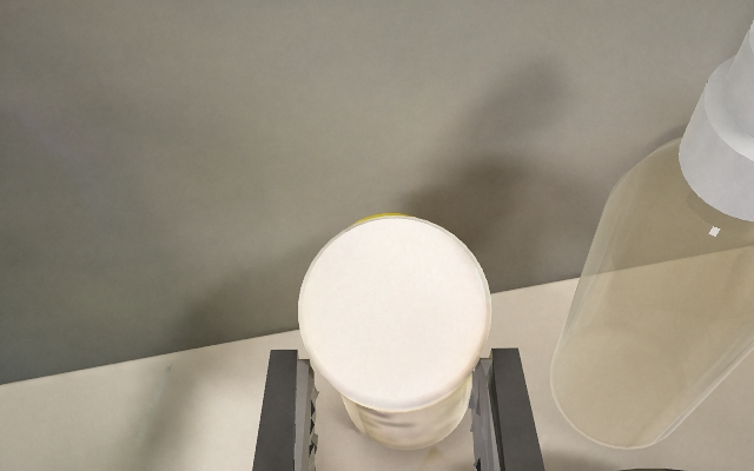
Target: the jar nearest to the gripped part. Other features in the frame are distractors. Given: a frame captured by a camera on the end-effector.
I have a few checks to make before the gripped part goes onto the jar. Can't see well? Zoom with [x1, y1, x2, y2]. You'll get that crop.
[190, 71, 590, 471]
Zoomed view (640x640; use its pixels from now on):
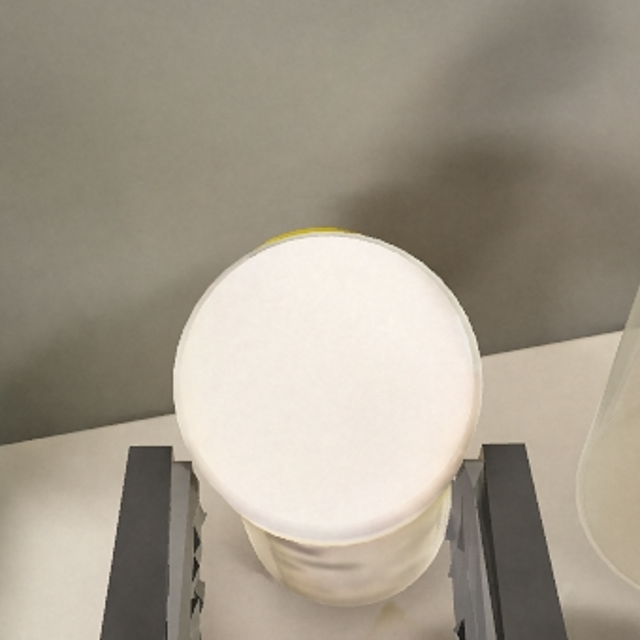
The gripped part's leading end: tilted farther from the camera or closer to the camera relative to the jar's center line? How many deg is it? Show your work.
If it were straight, the gripped part would be seen about 23° from end-on
It's seen about 10° from end-on
Its rear end leans 23 - 10 = 13° closer to the camera, so its leading end points farther from the camera
Answer: farther, 13 deg
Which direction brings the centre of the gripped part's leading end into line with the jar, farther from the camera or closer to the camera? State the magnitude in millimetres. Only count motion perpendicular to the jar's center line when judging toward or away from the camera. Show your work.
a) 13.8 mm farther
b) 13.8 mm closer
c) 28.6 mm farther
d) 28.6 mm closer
Leading end at x=330, y=399, jar at x=318, y=320
Gap along the axis ≈ 7.9 mm
Pushed straight on, it lands at x=334, y=426
Its miss has a component of 107.4 px closer to the camera
Scale that way ≈ 7.76 px/mm
Offset = 107.4 / 7.76 = 13.8 mm
Answer: a
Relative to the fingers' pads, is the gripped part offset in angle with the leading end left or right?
right
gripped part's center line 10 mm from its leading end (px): x=327, y=383
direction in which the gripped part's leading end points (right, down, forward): [0.05, 0.27, 0.96]
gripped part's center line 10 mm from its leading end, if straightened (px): x=324, y=361
